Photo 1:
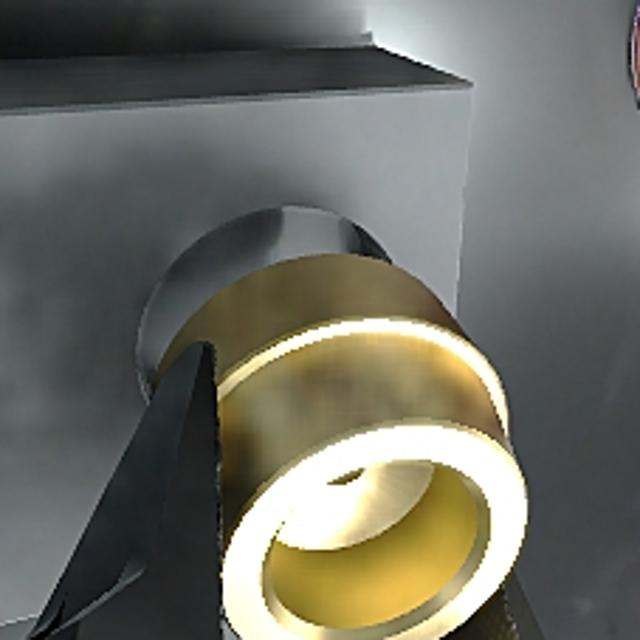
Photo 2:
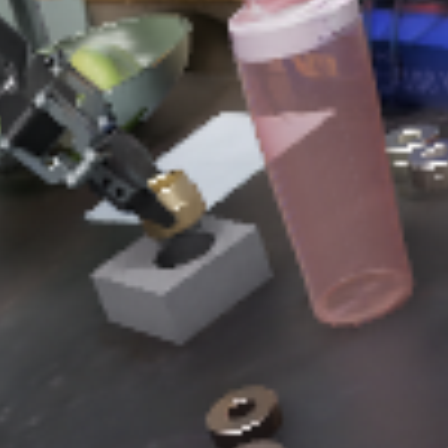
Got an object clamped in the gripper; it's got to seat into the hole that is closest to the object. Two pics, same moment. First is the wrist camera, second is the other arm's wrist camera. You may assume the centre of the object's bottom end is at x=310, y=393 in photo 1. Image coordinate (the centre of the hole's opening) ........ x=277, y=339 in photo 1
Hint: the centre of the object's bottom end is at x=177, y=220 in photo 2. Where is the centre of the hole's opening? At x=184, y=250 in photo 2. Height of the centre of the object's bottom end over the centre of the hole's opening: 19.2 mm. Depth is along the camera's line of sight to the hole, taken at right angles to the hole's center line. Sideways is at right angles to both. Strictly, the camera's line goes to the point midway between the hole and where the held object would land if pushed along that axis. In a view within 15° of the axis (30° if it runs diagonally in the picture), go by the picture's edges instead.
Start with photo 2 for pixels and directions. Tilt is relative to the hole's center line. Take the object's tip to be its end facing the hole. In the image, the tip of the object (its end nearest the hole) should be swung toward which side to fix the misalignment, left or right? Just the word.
left
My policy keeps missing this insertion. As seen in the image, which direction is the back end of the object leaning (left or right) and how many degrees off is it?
Left, 7 degrees
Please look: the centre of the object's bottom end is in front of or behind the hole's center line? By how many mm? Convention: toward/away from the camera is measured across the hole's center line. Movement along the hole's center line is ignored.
Behind, 2.7 mm
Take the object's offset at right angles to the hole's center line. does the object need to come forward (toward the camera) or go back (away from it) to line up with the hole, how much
forward, 2.7 mm
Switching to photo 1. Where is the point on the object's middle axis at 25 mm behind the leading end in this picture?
x=373, y=541
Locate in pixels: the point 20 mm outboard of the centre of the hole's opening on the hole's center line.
x=324, y=411
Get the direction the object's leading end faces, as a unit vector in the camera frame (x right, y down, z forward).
[-0.26, -0.41, 0.88]
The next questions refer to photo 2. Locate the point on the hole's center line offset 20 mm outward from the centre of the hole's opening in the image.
x=175, y=222
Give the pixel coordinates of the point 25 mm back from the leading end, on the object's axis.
x=160, y=186
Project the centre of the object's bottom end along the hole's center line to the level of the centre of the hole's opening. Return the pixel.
x=186, y=247
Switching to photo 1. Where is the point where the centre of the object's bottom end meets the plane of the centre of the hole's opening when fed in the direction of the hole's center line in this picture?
x=266, y=326
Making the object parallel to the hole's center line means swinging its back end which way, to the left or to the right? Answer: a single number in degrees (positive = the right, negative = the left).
+6
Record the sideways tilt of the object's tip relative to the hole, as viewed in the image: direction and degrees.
Right, 6°
